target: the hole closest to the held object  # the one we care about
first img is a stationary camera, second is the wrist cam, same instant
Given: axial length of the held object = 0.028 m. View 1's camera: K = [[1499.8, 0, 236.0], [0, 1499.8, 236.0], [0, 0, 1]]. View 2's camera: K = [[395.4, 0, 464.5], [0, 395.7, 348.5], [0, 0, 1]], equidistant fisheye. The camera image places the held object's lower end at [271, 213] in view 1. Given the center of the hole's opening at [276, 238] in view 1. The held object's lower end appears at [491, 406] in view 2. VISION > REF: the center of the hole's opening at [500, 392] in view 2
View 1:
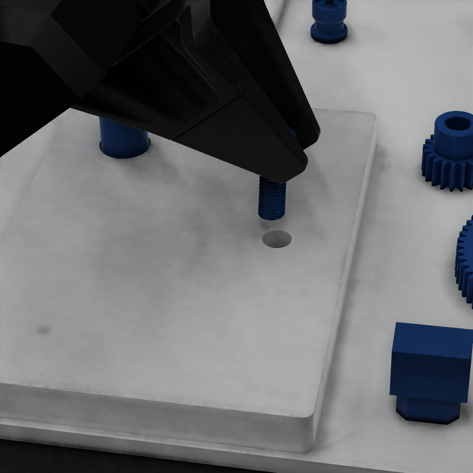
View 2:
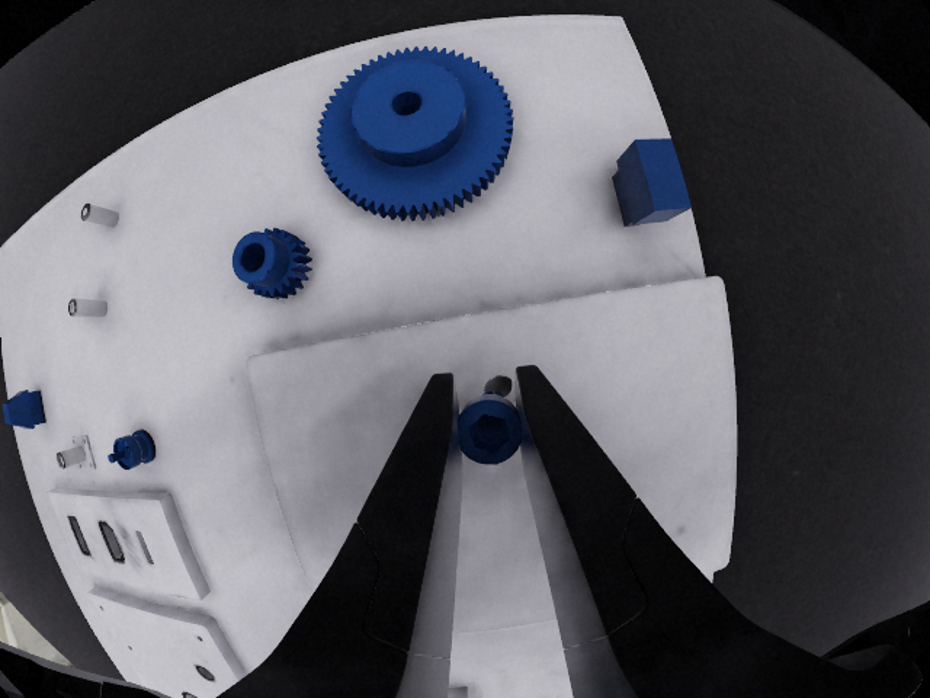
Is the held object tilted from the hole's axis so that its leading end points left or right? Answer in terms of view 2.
right

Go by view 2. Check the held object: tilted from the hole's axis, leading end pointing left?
no

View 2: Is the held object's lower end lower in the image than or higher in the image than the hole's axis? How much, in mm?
lower, 2.7 mm

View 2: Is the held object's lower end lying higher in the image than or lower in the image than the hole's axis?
lower
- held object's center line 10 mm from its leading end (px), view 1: [272, 185]
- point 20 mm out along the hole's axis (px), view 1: [276, 185]
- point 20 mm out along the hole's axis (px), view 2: [506, 406]
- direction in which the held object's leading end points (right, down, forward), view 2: [0.09, -0.03, 1.00]
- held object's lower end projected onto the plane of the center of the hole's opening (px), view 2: [490, 401]
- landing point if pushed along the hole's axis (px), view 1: [271, 231]

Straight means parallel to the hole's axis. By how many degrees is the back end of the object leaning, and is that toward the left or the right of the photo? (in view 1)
2.6°, toward the right.

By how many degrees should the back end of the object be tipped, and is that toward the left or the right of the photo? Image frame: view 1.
2.6°, toward the left.

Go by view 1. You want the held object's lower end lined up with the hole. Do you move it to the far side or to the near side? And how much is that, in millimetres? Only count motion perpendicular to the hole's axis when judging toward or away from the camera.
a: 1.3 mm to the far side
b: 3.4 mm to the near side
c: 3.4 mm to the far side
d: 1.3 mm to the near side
b

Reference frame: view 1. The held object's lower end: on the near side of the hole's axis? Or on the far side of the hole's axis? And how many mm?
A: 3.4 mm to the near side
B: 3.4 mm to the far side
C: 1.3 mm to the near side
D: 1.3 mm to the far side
B
